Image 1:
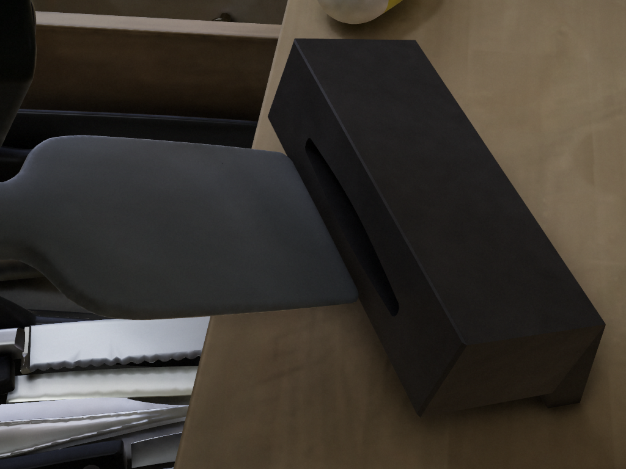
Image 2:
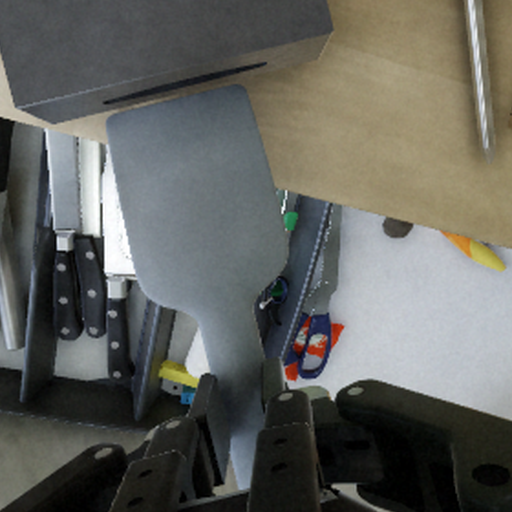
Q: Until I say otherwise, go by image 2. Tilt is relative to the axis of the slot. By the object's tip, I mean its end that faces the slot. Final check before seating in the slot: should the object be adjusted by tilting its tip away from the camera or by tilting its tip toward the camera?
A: It should be adjusted by tilting its tip 6° toward the camera.
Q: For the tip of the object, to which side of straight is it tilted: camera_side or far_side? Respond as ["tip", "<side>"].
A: ["tip", "far_side"]
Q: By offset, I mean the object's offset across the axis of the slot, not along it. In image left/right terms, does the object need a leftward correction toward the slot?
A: No
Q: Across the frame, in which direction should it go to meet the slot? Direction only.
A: right
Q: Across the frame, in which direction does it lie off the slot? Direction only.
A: left
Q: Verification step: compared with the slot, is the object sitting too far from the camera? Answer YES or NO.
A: YES
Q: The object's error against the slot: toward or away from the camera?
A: Away
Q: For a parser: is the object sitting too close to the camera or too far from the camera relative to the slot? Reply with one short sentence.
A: It is too far from the camera.
